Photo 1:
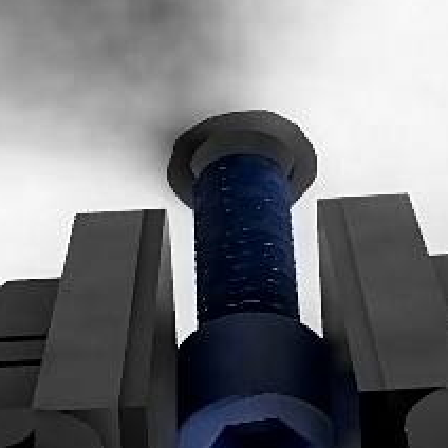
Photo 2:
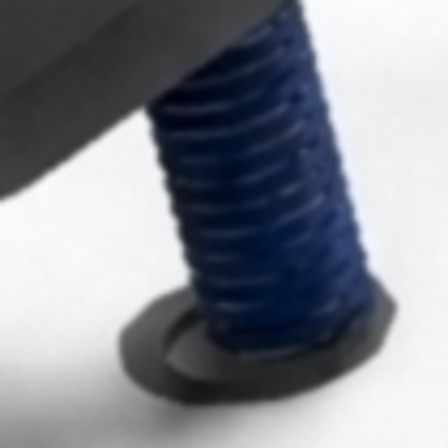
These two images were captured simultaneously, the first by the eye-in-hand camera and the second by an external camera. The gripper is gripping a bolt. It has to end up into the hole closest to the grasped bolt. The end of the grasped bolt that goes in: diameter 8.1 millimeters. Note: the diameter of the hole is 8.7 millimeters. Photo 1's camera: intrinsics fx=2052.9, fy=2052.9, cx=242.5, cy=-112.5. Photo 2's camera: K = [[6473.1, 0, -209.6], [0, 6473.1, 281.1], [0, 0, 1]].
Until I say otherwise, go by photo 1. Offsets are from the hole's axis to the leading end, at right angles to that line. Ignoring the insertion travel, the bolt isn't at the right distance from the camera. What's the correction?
Bring it closer to the camera.

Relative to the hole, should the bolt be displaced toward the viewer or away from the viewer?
Toward the viewer

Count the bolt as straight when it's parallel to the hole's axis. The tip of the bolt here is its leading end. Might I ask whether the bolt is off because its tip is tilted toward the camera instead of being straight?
No

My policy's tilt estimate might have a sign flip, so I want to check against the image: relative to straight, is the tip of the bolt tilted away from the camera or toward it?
The tip is tilted away from the camera.

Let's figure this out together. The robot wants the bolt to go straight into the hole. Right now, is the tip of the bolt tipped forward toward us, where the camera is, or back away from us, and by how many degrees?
Back away from us, 2.3 degrees.
